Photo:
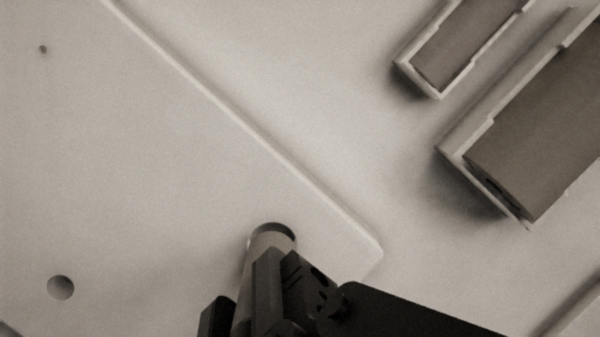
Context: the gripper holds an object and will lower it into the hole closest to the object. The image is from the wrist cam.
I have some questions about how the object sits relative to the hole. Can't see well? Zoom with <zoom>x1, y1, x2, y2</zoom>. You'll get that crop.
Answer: <zoom>220, 200, 330, 310</zoom>
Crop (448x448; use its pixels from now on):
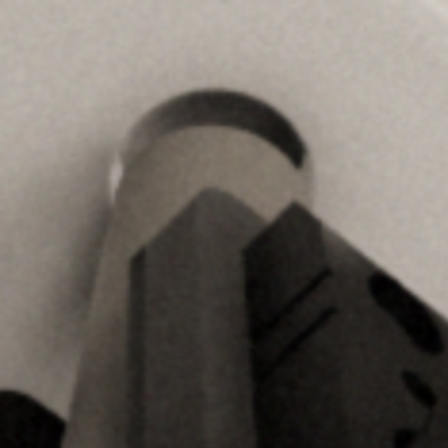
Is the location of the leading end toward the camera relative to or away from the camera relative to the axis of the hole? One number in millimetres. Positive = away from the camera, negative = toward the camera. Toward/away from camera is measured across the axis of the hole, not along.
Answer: 0
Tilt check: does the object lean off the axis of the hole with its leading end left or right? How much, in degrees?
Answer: 4° right
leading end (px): (212,212)
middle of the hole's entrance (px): (212,188)
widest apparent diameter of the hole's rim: 203 px
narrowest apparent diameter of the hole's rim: 191 px
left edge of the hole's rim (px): (110,190)
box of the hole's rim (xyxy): [111, 91, 313, 282]
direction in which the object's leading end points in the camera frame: [0.02, -0.34, 0.94]
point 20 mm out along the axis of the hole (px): (214,276)
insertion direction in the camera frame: [-0.05, -0.20, 0.98]
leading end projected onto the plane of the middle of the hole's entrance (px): (212,192)
